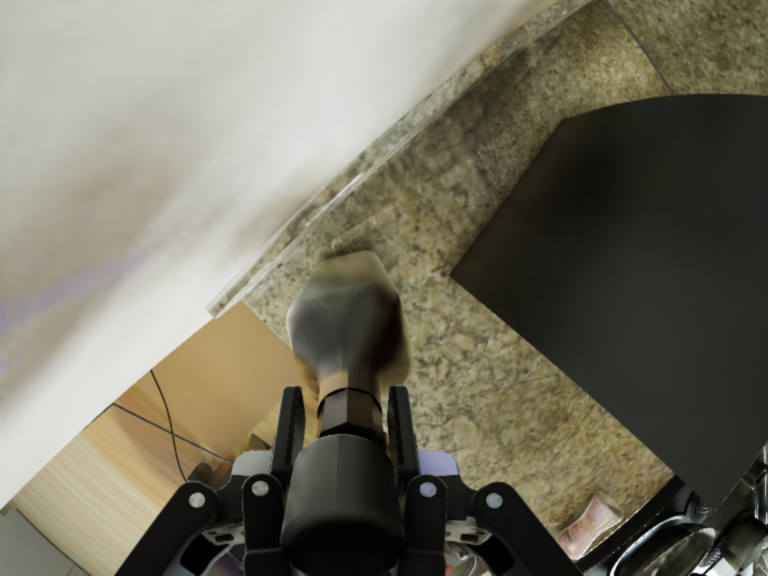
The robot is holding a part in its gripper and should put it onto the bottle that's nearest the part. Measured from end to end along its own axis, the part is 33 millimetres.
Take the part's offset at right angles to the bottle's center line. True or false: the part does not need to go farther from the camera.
False
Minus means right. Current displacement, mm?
1.8 mm
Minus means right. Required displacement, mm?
-1.8 mm
